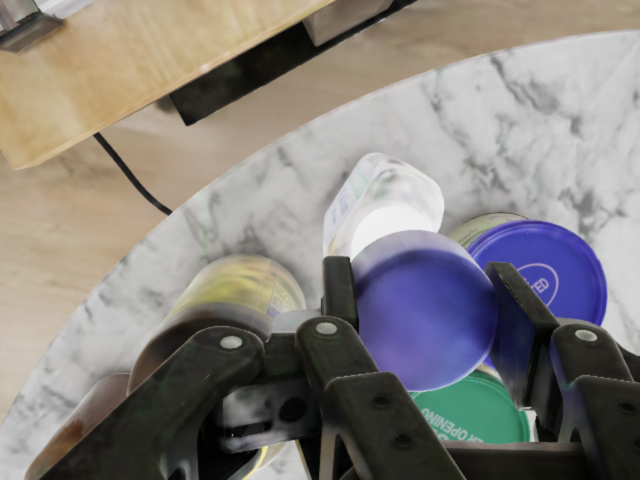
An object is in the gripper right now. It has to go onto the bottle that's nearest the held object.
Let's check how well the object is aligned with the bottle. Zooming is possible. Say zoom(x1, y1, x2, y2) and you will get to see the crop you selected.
zoom(240, 90, 530, 380)
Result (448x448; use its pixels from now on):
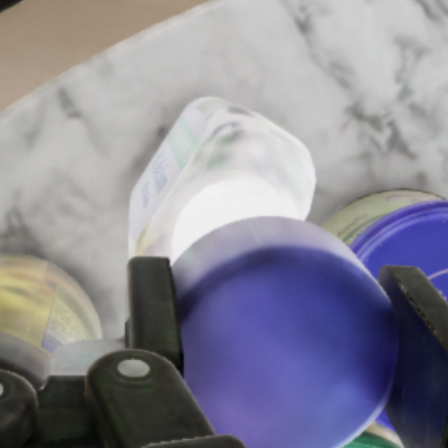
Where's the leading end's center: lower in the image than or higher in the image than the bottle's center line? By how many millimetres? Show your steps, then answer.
Leading end at [262, 320], bottle at [237, 243]
Gap along the axis ≈ 94.4 mm
Pushed straight on, it lands at [213, 218]
Its miss has a component of 25.3 px toward the top of the picture
Scale that way ≈ 3.55 px/mm
Offset = 25.3 / 3.55 = 7.1 mm
=> higher, 7.1 mm
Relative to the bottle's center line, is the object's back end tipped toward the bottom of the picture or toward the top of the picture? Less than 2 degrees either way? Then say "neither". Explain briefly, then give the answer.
Leading end at [262, 320]
10 mm back along its center line: [273, 344]
If it were straight, that would be at [271, 337]
The difference has a component of 6.3 px toward the bottom of the picture
At about 5.68 px/mm, that's 6.3 / 5.68 = 1.1 mm
Its back end leans asin(1.1 / 10) = 6° that way, so its leading end points toward the top of the picture
=> down
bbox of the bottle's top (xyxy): [172, 178, 303, 307]
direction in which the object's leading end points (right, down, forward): [-0.05, -0.31, 0.95]
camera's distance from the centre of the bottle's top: 26.7 cm
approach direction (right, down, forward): [0.00, -0.21, 0.98]
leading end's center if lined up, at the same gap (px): [299, 358]
